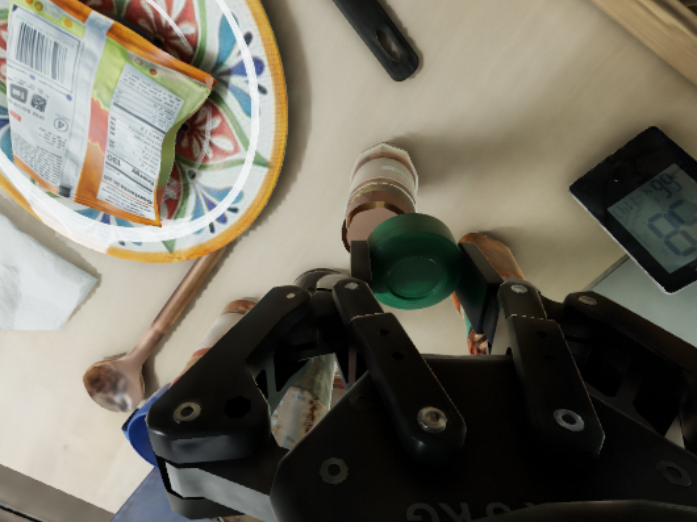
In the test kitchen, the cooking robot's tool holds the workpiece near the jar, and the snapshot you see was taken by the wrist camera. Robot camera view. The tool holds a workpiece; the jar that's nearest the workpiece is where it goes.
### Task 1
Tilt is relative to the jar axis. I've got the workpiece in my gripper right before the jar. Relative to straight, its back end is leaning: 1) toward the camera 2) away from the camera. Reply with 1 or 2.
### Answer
2
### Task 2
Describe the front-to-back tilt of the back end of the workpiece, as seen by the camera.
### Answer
Leaning away from the camera
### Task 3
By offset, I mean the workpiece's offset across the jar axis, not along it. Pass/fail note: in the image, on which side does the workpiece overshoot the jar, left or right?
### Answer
Right
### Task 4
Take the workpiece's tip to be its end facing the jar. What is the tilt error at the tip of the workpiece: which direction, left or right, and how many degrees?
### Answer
Left, 6°
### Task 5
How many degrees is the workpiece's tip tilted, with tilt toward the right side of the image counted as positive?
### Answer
-6°
